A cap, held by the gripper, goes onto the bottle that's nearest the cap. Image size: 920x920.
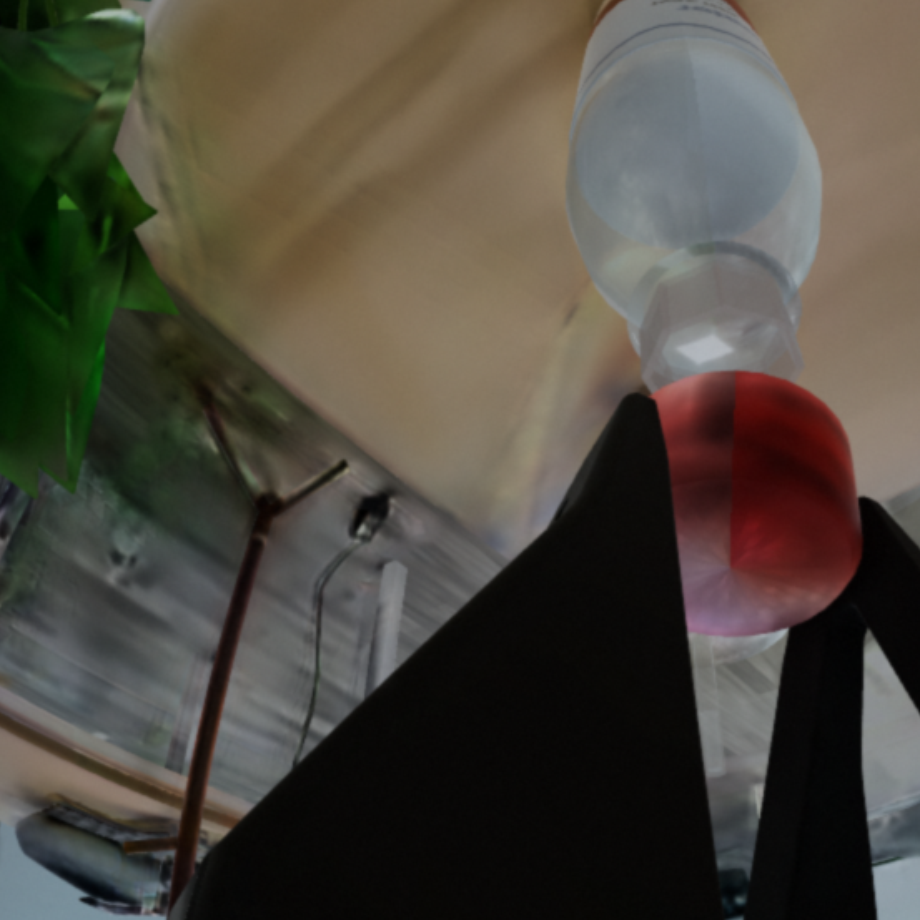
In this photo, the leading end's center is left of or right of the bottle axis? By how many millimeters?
1 mm left

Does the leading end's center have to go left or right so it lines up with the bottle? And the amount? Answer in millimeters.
1 mm right

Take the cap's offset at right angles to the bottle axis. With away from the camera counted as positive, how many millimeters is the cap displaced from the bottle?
-6 mm

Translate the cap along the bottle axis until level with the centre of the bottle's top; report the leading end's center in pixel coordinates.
(713, 343)

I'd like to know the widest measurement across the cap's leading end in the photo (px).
236

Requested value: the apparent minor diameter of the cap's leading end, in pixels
175

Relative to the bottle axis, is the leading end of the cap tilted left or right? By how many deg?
7.3° right

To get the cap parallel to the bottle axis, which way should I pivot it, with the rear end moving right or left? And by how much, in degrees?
7.3° right

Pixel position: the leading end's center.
(733, 468)

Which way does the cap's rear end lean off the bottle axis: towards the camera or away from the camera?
Towards

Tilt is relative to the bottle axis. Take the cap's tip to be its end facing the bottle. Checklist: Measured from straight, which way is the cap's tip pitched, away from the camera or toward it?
The tip is pitched 5.1° away from the camera.

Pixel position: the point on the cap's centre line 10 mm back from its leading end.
(732, 524)

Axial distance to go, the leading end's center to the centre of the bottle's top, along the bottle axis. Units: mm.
27 mm
